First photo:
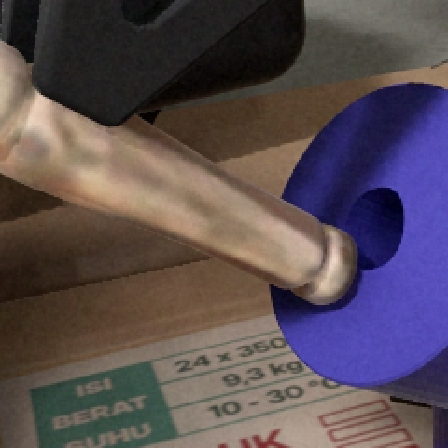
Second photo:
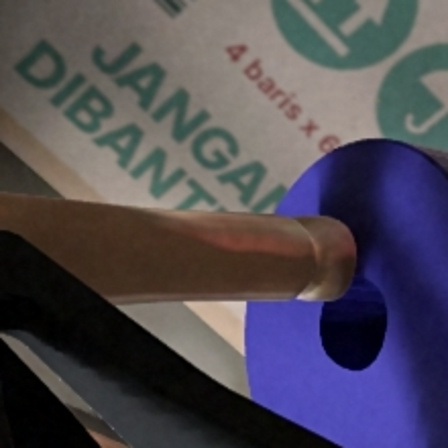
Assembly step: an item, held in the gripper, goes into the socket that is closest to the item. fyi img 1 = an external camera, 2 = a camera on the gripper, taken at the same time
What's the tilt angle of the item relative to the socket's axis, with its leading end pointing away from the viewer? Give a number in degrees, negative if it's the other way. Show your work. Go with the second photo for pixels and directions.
If it were straight, the item would be seen about 50° from end-on
It's seen about 47° from end-on
Its rear end leans 50 - 47 = 3° toward the viewer, so its leading end points away from the viewer
So: +3
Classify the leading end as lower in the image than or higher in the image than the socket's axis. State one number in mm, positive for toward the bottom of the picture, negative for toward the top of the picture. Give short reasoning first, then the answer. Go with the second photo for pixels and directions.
Leading end at (326, 258), socket at (352, 322)
Gap along the axis ≈ 2.2 mm
Pushed straight in, it lands at (336, 259)
Its miss has a component of 61.2 px toward the top of the picture
Scale that way ≈ 6.16 px/mm
Offset = 61.2 / 6.16 = 9.9 mm
So: -9.9
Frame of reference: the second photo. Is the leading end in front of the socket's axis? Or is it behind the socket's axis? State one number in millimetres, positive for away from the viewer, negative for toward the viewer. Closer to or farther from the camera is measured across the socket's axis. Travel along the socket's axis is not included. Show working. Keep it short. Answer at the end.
The second photo: leading end at (326, 258), socket at (352, 322)
The first photo: leading end at (331, 268), socket at (373, 228)
Let g be the gap along the axis, d the offset away from the second photo's camera, and s the offset downward in the second photo
s ≈ -9.9 mm
In the second photo it looks 4.9 mm out along the axis: 0.75 g + 0.66 d + 0.02 s = 4.9
In the first photo it looks 4.9 mm out along the axis: 0.71 g - 0.43 d - 0.56 s = 4.9
Solving: g = 2.2 mm, d = 5.2 mm
So: +5.2
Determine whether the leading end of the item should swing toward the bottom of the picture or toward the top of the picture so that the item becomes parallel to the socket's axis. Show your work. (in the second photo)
Leading end at (326, 258)
50 mm back along its center line: (53, 253)
If it were straight, that would be at (43, 225)
The difference has a component of 26.9 px toward the bottom of the picture
At about 7.46 px/mm, that's 26.9 / 7.46 = 3.6 mm
Its rear end leans asin(3.6 / 50) = 4° that way, so its leading end points toward the top of the picture
So: down
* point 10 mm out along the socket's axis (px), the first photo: (337, 214)
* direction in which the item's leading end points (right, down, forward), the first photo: [0.65, 0.38, 0.66]
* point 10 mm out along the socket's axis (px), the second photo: (303, 319)
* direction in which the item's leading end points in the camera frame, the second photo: [0.71, 0.03, 0.70]
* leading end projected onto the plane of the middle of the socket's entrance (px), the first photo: (339, 271)
